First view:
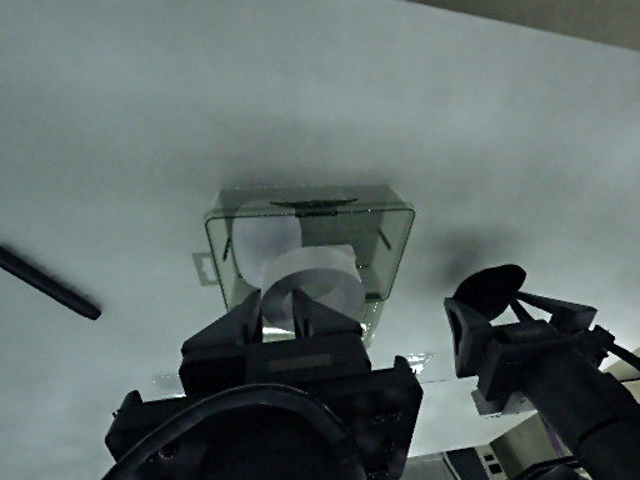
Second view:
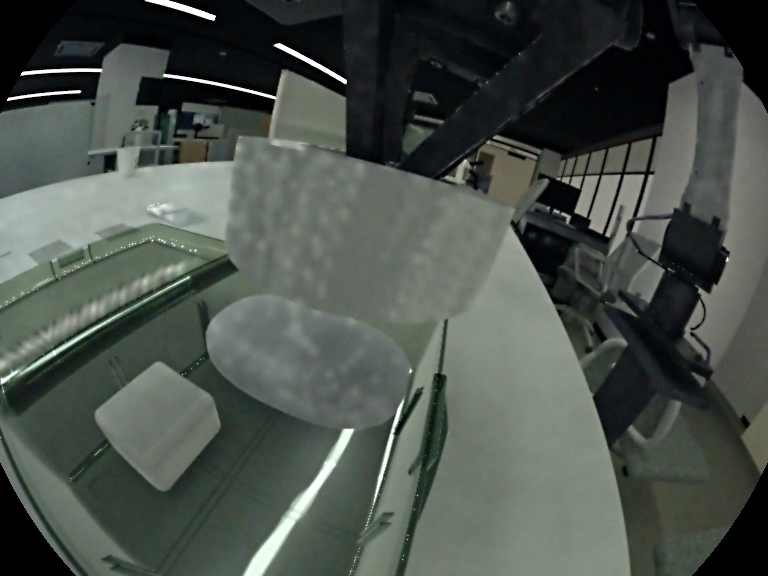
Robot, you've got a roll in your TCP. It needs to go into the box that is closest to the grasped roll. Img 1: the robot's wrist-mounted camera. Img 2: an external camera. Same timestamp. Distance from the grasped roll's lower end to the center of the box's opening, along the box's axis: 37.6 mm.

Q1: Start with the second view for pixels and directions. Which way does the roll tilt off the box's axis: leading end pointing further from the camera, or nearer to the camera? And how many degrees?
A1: Further, 1 deg
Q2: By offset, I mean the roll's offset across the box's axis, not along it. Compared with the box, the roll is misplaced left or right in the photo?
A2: Right
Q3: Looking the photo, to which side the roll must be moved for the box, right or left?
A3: Left
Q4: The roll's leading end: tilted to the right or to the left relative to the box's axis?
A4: Left
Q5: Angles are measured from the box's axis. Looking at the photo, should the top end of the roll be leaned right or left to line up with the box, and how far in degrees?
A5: Left, 3°
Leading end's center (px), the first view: (310, 281)
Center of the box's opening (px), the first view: (313, 267)
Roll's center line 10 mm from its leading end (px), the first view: (312, 291)
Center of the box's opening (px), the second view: (255, 346)
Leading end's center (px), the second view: (360, 244)
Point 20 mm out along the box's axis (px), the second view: (255, 289)
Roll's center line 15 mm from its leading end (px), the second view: (376, 186)
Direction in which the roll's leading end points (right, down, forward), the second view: [-0.27, 0.86, 0.43]
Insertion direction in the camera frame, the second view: [-0.22, 0.88, 0.42]
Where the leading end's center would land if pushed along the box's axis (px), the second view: (339, 360)
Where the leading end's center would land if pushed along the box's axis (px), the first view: (304, 246)
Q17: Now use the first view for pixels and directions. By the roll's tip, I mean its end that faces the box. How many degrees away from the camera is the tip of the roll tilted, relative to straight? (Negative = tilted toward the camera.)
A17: 3°
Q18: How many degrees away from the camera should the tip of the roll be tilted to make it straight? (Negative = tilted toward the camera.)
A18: -3°
